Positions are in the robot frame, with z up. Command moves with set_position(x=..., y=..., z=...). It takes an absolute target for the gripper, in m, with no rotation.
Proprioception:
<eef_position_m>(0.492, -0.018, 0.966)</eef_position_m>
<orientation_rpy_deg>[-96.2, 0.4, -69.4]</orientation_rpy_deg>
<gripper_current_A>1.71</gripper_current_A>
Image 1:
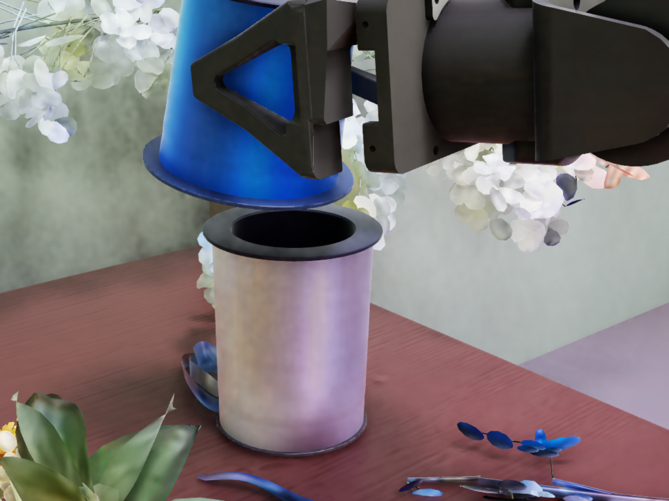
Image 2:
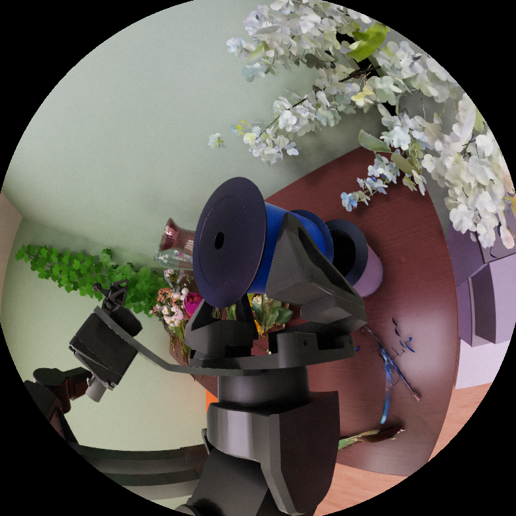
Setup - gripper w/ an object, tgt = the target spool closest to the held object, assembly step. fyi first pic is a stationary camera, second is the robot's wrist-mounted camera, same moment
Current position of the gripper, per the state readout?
(0.492, -0.018, 0.966)
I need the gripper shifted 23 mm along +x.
set_position(x=0.515, y=-0.018, z=0.966)
